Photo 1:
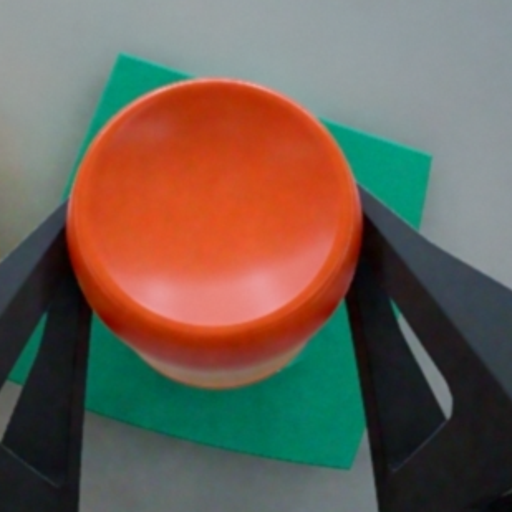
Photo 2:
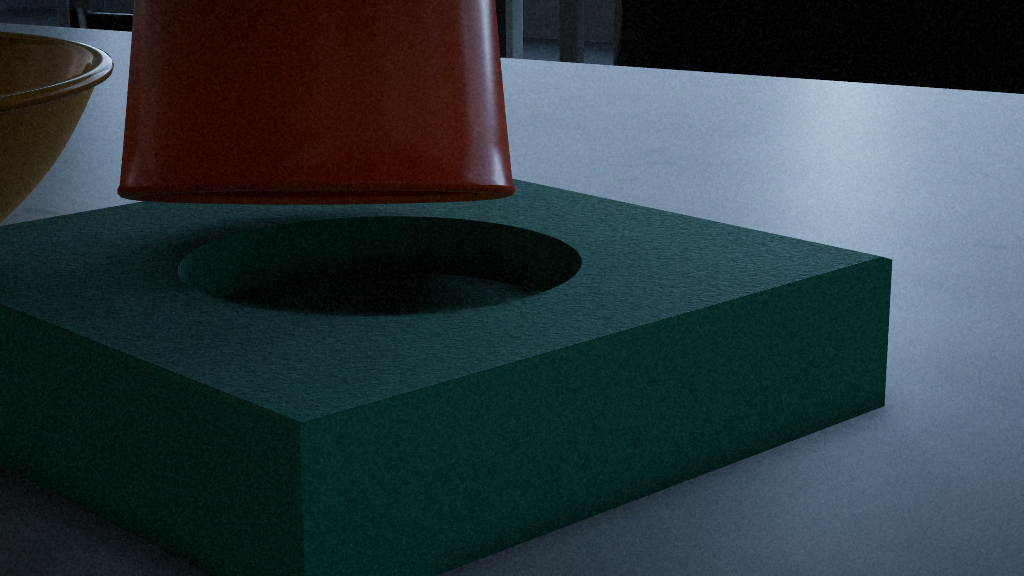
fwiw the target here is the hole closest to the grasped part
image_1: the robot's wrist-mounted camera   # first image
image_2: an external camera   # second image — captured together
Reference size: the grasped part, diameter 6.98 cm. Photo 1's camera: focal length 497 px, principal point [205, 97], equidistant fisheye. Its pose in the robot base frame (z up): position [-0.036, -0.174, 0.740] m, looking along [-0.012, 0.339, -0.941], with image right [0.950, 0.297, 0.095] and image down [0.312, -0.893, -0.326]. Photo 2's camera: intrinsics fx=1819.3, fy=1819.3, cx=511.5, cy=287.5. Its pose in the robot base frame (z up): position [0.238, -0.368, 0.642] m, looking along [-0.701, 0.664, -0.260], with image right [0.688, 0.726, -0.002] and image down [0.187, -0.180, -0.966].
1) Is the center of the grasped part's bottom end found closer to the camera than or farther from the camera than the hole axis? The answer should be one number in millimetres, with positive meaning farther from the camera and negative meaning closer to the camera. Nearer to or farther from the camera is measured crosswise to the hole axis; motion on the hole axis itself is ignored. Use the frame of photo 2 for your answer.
6.8
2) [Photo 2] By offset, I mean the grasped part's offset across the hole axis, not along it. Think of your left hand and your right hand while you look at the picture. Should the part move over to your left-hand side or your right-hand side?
It should move over to the right-hand side.
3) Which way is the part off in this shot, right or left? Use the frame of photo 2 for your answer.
It's off to the left.
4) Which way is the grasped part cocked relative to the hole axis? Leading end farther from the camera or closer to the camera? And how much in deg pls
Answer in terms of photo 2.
Closer, 14°
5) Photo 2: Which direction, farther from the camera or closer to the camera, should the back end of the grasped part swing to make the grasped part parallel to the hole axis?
Closer
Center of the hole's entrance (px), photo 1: [250, 281]
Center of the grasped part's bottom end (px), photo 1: [218, 284]
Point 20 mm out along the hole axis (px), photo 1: [262, 283]
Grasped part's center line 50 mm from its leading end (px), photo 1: [215, 248]
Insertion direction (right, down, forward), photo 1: [-0.10, 0.33, 0.94]
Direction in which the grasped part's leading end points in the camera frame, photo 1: [0.03, 0.52, 0.85]
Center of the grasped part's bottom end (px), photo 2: [318, 198]
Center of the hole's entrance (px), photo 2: [381, 260]
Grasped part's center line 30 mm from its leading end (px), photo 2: [317, 28]
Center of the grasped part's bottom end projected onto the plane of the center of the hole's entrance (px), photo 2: [320, 252]
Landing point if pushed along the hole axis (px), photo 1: [214, 283]
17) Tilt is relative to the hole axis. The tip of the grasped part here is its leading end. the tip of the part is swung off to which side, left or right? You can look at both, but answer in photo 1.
right
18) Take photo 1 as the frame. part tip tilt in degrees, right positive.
7
